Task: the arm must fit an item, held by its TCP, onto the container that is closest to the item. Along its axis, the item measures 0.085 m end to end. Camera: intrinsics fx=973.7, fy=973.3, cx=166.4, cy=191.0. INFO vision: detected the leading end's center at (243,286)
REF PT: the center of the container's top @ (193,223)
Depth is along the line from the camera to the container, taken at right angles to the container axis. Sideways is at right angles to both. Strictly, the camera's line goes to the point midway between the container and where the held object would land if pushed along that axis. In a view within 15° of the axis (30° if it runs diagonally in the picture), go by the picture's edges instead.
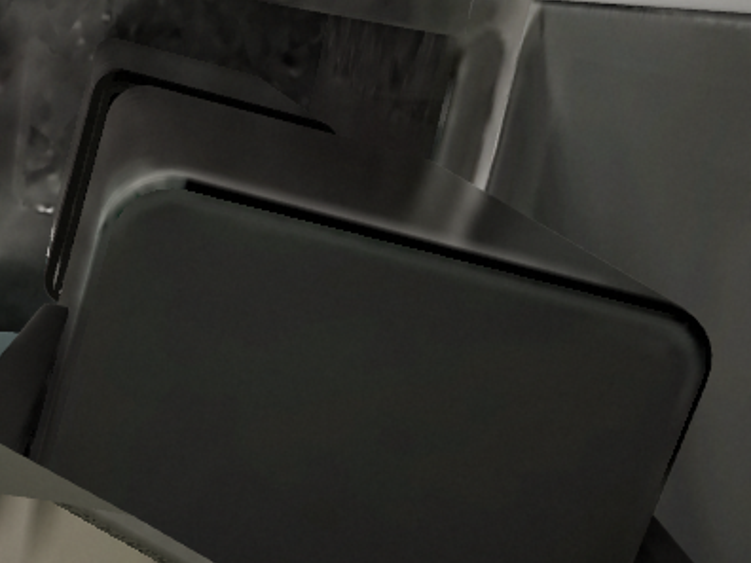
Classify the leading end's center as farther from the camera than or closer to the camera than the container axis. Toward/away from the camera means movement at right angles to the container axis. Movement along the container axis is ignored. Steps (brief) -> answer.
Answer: Leading end at (243,286), container at (193,223)
Gap along the axis ≈ 64.1 mm
Pushed straight on, it lands at (208,207)
Its miss has a component of 9.7 px closer to the camera
Scale that way ≈ 3.73 px/mm
Offset = 9.7 / 3.73 = 2.6 mm
Answer: Closer

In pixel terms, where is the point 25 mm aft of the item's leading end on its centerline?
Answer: (262,331)

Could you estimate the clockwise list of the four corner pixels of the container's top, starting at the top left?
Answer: (110,80), (338,142), (269,356), (50,303)

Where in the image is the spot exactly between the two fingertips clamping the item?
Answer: (310,403)

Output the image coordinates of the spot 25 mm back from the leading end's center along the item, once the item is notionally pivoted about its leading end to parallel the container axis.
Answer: (264,333)

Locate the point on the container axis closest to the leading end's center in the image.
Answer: (223,307)

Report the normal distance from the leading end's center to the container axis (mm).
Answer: 5.8
